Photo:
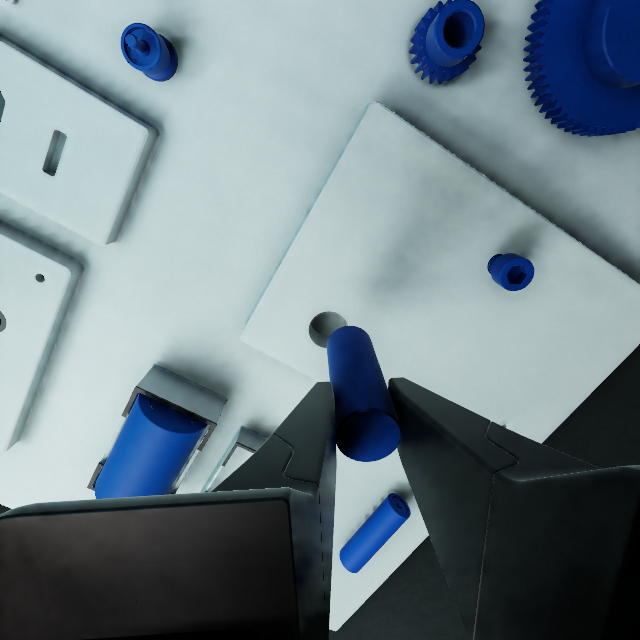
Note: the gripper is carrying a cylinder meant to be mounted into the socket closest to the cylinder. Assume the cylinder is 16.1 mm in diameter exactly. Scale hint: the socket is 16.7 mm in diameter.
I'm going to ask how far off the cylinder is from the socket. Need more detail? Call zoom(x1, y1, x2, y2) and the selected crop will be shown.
zoom(200, 270, 430, 500)
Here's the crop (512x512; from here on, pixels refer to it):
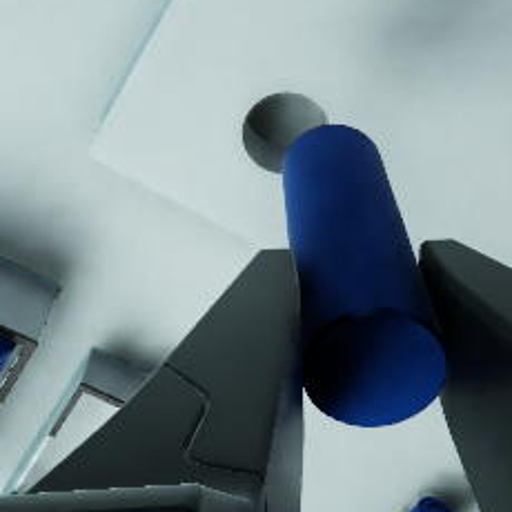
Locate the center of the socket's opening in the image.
(286, 134)
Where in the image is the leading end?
(331, 168)
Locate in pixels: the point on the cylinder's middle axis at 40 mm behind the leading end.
(364, 320)
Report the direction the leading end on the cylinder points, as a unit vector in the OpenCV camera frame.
[-0.03, -0.38, 0.92]
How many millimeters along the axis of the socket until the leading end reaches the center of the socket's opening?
25.3 mm
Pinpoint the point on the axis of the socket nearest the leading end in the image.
(290, 195)
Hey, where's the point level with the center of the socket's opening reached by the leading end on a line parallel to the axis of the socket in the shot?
(322, 110)
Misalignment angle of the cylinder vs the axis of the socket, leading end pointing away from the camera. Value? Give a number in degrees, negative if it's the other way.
-1
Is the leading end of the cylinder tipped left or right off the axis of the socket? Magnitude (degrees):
Left, 1°
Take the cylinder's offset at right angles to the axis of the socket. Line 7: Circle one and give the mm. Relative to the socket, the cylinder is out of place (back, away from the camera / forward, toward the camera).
Forward, toward the camera, 4.0 mm
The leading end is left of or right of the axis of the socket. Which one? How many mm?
Right, 7.1 mm
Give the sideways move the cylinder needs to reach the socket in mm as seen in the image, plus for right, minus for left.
-7.1 mm
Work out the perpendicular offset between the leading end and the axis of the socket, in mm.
8.2 mm
